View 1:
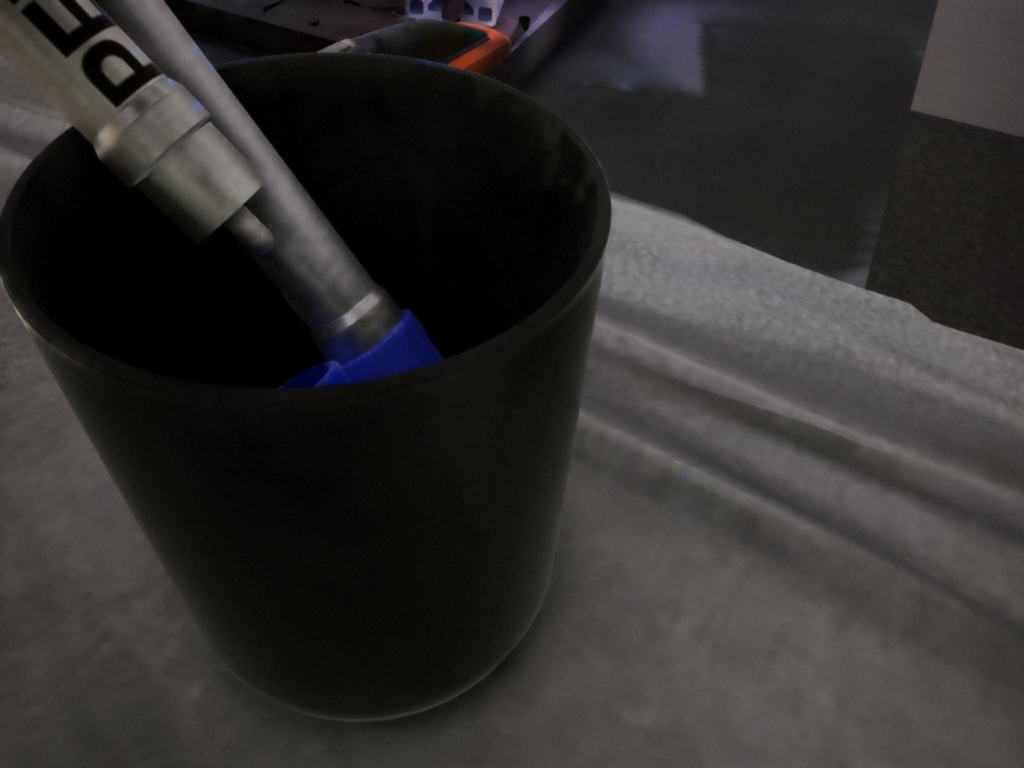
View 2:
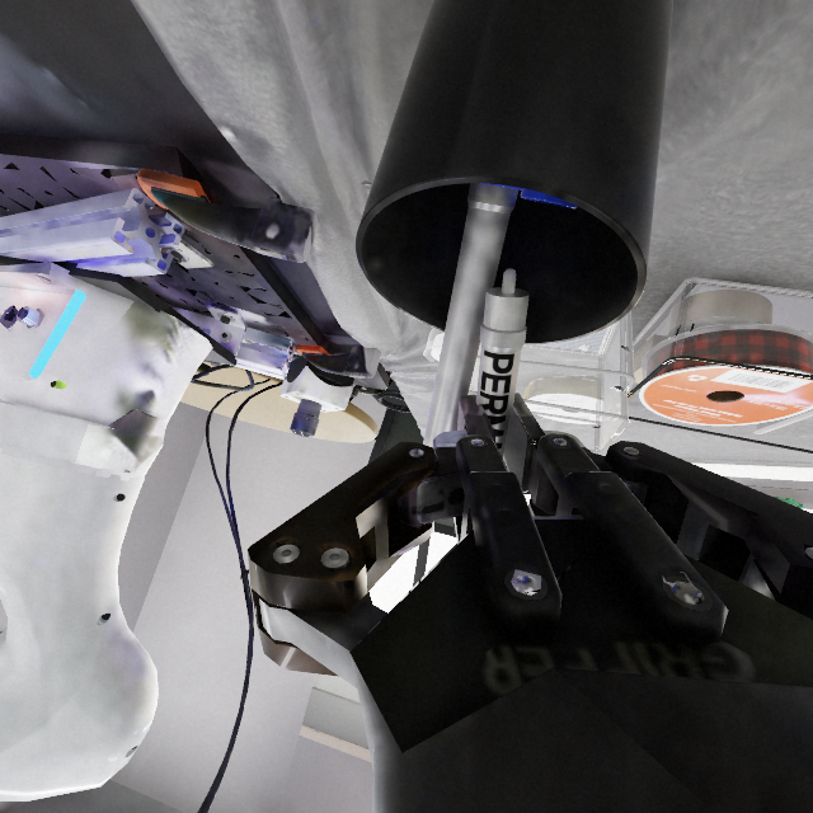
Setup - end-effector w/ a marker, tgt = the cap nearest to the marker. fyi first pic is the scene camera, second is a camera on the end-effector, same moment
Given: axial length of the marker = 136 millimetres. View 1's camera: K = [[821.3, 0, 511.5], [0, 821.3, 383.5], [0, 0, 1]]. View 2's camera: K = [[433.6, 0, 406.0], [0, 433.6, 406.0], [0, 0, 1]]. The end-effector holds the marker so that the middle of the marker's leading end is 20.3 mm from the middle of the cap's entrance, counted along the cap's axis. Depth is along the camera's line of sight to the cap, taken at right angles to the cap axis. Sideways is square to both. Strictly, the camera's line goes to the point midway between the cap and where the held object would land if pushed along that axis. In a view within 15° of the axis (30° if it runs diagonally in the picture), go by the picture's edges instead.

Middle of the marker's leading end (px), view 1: (269, 251)
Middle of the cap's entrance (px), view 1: (289, 392)
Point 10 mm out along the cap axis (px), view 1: (252, 341)
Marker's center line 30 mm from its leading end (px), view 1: (105, 86)
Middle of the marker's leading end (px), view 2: (510, 268)
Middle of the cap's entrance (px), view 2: (548, 203)
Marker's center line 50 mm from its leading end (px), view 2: (494, 407)
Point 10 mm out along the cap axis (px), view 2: (537, 236)
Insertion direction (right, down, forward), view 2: [0.18, -0.88, -0.44]
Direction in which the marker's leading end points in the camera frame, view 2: [0.01, -0.88, -0.48]
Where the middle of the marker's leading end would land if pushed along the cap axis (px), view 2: (530, 198)
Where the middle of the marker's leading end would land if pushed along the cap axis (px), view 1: (347, 361)
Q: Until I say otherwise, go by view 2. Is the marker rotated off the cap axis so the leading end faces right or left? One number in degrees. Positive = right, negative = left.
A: -9
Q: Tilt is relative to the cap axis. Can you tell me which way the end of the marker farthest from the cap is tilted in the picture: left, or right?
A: Right
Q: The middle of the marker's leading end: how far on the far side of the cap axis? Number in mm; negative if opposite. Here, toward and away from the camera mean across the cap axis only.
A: -10.0
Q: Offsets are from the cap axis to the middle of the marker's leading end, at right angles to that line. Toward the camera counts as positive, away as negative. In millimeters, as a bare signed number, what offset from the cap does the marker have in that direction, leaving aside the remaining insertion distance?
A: 10.0
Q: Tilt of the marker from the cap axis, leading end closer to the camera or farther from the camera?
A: Closer
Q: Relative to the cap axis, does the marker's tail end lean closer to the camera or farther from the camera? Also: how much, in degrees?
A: Farther, 5°
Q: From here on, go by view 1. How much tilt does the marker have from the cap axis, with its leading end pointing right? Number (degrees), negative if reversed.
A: +10
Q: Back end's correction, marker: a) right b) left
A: a
